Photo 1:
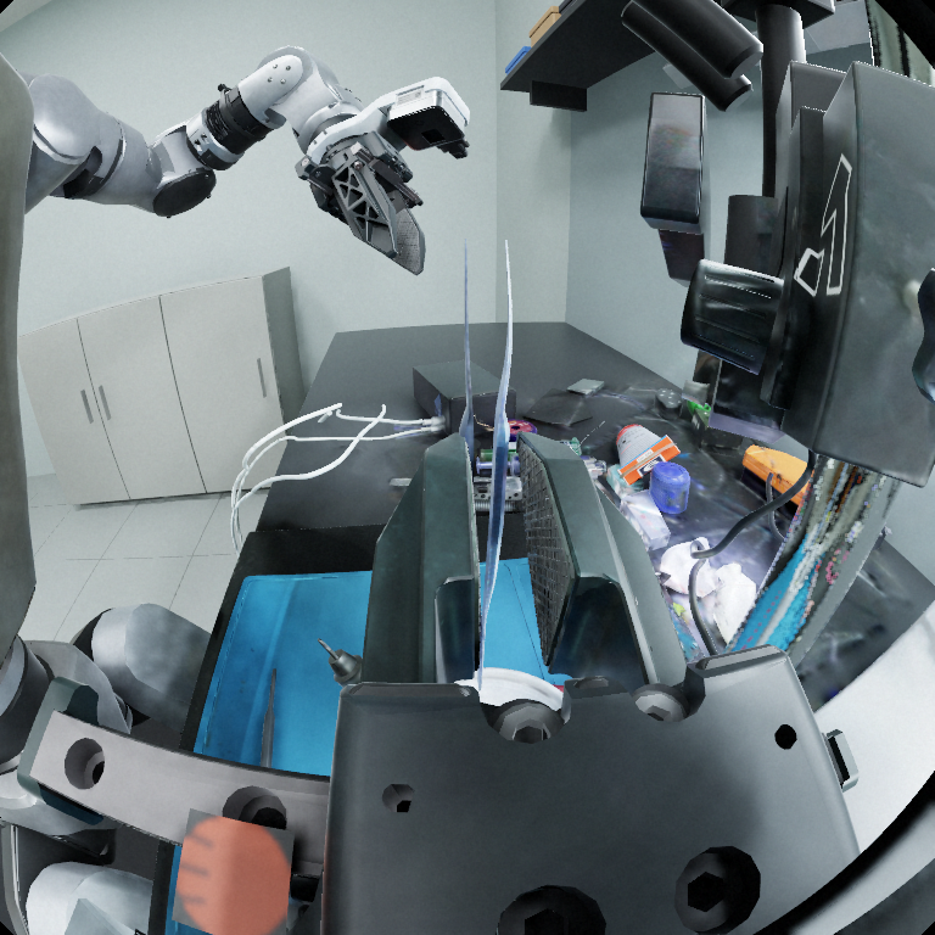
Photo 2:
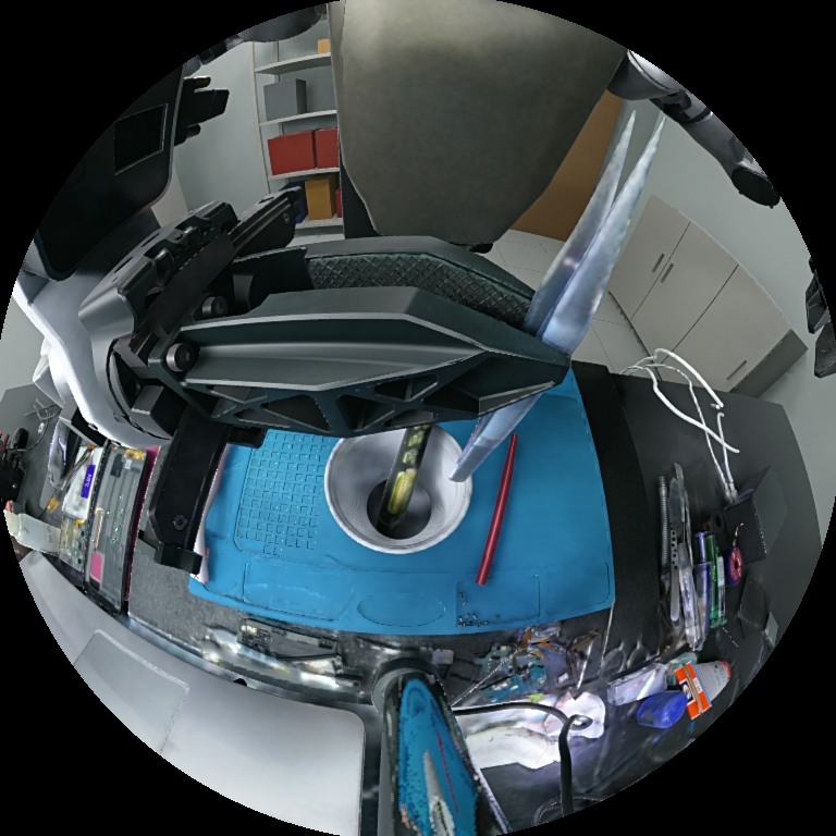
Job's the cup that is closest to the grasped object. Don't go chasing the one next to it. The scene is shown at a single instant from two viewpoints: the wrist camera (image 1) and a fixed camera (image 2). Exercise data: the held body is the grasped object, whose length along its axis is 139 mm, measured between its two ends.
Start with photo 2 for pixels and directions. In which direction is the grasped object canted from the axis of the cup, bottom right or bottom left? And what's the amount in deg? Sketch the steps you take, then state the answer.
Bottom at (456, 480)
50 mm back along its center line: (489, 432)
If it were straight, that would be at (486, 430)
The difference has a component of 2.8 px right
At about 3.12 px/mm, that's 2.8 / 3.12 = 0.9 mm
Its rear end leans asin(0.9 / 50) = 1° that way, so its bottom points left
Answer: left, 1 degree
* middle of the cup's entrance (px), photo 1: (489, 750)
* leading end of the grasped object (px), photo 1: (480, 682)
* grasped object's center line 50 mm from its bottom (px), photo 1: (483, 583)
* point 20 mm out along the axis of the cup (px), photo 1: (491, 723)
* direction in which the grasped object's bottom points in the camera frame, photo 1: [0.00, 0.88, 0.48]
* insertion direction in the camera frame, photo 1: [0.01, 0.87, 0.49]
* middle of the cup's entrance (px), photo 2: (398, 477)
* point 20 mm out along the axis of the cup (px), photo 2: (398, 461)
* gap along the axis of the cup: 1.6 mm
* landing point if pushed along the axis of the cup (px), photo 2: (456, 481)
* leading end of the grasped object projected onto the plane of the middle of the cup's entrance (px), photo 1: (480, 684)
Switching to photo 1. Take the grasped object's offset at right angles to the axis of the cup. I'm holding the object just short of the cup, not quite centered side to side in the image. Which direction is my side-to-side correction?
Rightward.
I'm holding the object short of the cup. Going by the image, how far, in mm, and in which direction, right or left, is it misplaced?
4.4 mm, left
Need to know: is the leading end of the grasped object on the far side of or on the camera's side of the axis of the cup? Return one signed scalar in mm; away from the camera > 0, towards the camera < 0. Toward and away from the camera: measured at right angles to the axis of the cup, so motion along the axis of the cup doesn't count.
26.7
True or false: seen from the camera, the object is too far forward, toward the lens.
False
